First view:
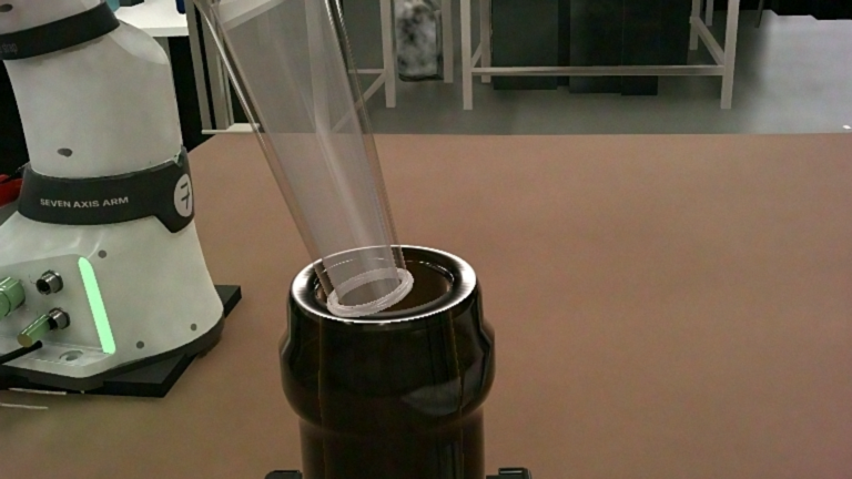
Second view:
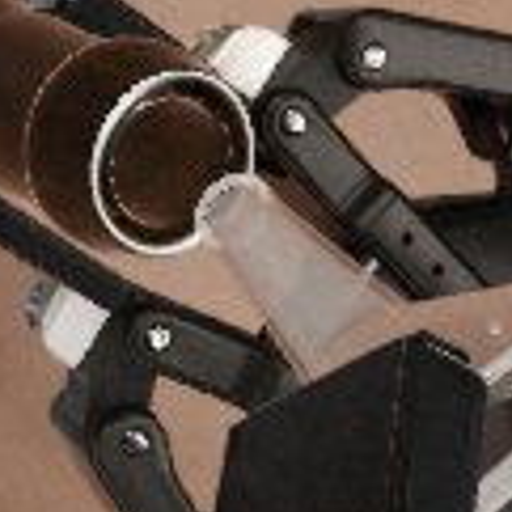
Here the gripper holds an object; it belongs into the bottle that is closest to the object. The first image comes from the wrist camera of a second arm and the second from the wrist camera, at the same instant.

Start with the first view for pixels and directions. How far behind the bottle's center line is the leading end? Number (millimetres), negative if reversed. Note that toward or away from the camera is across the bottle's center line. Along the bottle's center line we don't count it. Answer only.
-11

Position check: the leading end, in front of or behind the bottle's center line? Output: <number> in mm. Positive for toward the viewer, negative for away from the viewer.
11

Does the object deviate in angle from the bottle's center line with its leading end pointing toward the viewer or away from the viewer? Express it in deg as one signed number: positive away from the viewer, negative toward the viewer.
-1

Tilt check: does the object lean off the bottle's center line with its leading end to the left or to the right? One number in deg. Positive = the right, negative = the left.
14

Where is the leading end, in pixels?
[371, 297]

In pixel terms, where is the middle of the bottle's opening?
[383, 281]

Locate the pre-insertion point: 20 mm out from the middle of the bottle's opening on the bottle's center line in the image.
[375, 151]

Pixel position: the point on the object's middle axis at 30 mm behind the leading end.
[299, 88]

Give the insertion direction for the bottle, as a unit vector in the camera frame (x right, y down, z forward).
[0.04, 0.93, 0.37]

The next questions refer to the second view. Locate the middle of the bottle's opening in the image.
[173, 164]

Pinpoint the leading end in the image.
[231, 210]

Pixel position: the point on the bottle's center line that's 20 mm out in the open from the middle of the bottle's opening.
[249, 196]

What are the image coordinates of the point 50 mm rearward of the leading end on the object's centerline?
[398, 390]

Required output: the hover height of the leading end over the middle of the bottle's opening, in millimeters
3 mm

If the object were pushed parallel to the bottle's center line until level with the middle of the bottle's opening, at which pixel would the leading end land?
[221, 206]

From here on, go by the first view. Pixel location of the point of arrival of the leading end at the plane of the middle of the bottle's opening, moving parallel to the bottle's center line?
[373, 314]

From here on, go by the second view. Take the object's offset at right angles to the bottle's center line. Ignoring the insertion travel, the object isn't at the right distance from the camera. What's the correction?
Bring it closer to the camera.

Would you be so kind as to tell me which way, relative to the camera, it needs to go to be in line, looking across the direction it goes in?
Toward the camera

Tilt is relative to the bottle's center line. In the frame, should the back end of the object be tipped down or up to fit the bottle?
up

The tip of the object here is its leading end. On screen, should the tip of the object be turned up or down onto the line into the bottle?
down

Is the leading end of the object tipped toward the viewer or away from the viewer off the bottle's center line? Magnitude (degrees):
away, 3°

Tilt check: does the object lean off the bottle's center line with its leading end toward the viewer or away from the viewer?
away

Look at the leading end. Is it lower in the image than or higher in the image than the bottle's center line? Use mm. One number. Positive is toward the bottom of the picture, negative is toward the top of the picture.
3

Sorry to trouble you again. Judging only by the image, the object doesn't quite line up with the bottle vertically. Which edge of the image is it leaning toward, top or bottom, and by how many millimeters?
Bottom, 3 mm
